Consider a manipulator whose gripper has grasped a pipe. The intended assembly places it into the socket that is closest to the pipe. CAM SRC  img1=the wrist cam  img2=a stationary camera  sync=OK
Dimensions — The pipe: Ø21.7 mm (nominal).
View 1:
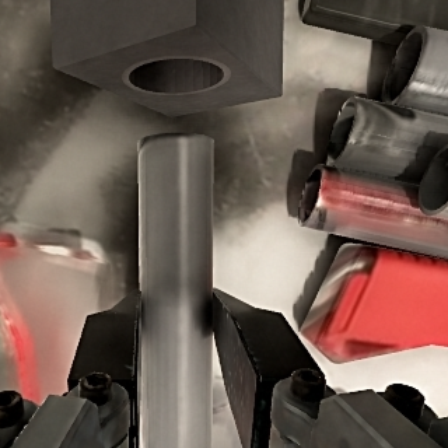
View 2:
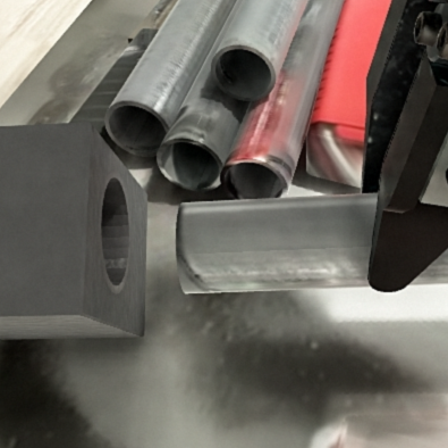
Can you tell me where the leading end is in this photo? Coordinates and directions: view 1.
(175, 142)
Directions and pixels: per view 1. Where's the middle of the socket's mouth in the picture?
(176, 77)
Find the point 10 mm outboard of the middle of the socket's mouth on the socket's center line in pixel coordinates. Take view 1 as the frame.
(176, 116)
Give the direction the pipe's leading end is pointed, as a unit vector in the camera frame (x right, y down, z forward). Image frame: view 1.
[-0.01, -1.00, -0.09]
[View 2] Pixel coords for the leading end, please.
(184, 247)
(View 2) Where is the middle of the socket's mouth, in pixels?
(116, 231)
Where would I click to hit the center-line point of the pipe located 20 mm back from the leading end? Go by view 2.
(267, 244)
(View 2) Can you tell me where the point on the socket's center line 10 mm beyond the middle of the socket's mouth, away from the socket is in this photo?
(157, 230)
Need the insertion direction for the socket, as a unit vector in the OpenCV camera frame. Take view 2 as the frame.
[-0.99, 0.04, 0.11]
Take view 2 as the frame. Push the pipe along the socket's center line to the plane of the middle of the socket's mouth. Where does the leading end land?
(121, 249)
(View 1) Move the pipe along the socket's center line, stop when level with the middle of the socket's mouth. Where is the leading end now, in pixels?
(175, 85)
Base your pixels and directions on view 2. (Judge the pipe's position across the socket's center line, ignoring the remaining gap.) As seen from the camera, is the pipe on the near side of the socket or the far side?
far
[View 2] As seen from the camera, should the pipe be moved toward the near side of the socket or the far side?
near
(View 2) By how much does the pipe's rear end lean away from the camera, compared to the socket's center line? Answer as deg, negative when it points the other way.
-1
